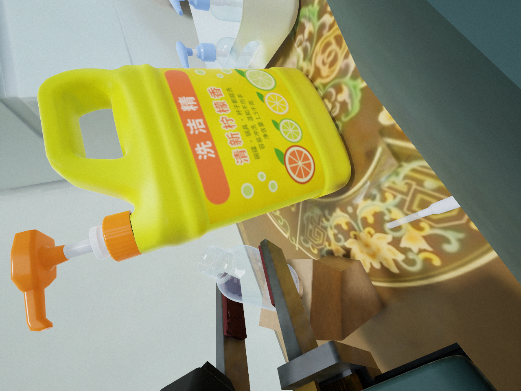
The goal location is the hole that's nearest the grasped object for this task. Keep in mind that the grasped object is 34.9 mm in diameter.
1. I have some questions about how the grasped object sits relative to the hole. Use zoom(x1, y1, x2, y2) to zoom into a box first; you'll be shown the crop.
zoom(170, 170, 390, 390)
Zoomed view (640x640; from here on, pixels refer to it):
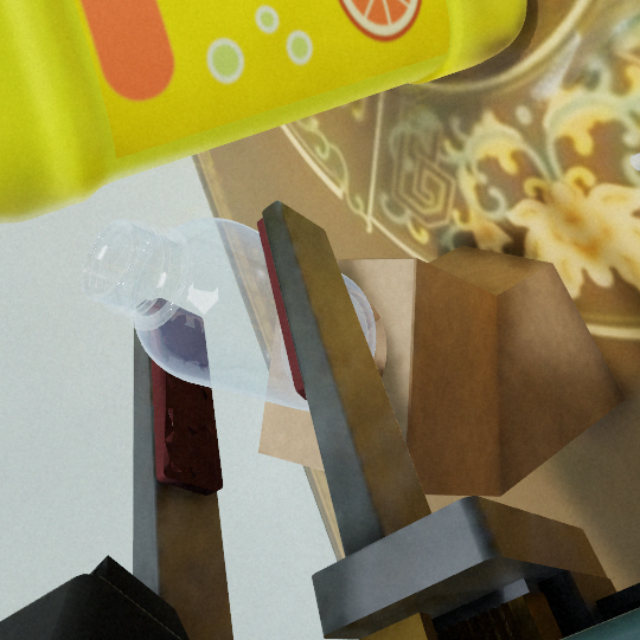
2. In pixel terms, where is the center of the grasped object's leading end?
[325, 340]
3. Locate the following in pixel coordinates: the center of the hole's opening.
[336, 348]
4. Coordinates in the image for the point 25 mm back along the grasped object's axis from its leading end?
[265, 317]
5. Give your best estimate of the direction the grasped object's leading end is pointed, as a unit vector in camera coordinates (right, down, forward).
[0.65, 0.48, 0.59]
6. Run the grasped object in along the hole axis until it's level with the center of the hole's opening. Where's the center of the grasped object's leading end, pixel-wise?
[379, 354]
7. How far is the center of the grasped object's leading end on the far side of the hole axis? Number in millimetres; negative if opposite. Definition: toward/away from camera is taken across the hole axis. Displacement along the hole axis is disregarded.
-15.6
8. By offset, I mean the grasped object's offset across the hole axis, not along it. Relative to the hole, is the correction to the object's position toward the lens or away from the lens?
Away from the lens
